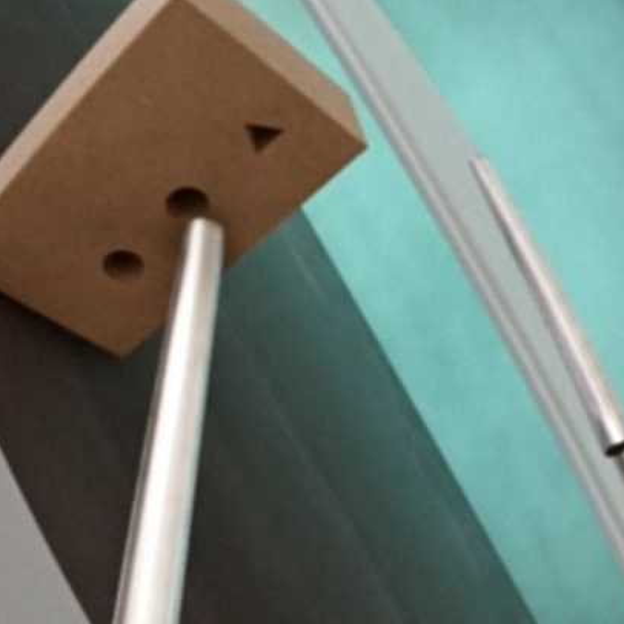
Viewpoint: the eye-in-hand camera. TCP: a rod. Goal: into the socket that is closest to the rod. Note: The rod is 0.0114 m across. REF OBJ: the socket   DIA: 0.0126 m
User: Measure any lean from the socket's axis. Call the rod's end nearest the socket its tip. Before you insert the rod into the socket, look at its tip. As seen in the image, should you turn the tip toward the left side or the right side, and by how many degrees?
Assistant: The left side, 7 degrees

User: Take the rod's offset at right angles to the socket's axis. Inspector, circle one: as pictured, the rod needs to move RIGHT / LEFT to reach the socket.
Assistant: Left

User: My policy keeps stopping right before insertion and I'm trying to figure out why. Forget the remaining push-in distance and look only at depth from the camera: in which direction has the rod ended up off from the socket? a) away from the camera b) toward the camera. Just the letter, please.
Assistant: a

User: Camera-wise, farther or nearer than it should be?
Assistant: Farther
